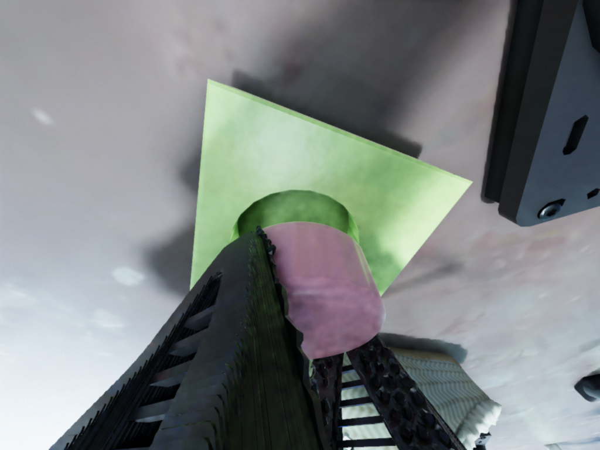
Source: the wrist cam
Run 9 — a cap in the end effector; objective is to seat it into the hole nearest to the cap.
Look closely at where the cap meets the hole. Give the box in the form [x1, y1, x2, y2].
[160, 120, 400, 360]
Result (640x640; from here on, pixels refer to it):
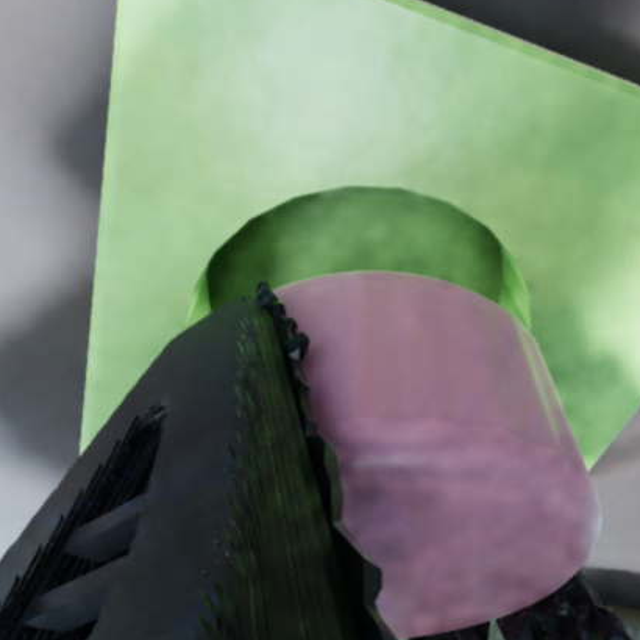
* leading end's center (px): [365, 396]
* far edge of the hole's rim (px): [371, 460]

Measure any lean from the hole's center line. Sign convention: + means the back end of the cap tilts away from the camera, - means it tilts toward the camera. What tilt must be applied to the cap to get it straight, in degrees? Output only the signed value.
-9.5

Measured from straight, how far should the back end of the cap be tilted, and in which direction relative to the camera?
9.5°, toward the camera
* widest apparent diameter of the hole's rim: 344 px
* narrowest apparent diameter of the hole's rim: 275 px

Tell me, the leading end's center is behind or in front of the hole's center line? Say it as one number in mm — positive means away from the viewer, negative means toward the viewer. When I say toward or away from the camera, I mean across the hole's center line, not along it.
3.5
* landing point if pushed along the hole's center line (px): [362, 363]

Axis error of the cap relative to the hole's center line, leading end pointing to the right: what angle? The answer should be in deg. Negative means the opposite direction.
1.5

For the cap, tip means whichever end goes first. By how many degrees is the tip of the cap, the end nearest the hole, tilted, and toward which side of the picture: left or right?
1.5° to the right
